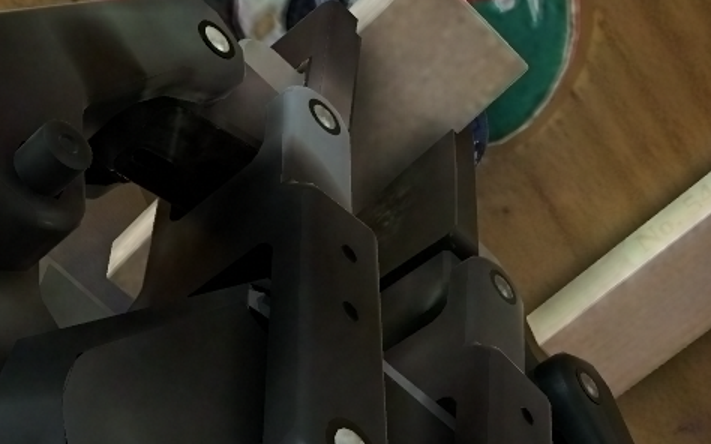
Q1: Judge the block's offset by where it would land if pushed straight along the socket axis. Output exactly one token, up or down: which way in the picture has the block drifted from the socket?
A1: down

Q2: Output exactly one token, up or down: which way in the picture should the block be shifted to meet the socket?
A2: up

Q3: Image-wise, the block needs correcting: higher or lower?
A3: Higher

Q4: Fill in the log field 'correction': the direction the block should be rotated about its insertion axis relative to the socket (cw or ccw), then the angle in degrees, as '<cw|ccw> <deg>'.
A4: cw 2.5

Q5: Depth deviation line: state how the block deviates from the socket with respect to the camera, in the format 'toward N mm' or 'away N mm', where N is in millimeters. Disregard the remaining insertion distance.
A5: away 4.8 mm

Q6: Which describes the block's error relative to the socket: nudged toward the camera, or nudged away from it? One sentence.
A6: It's nudged away from the camera.

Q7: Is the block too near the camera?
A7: No
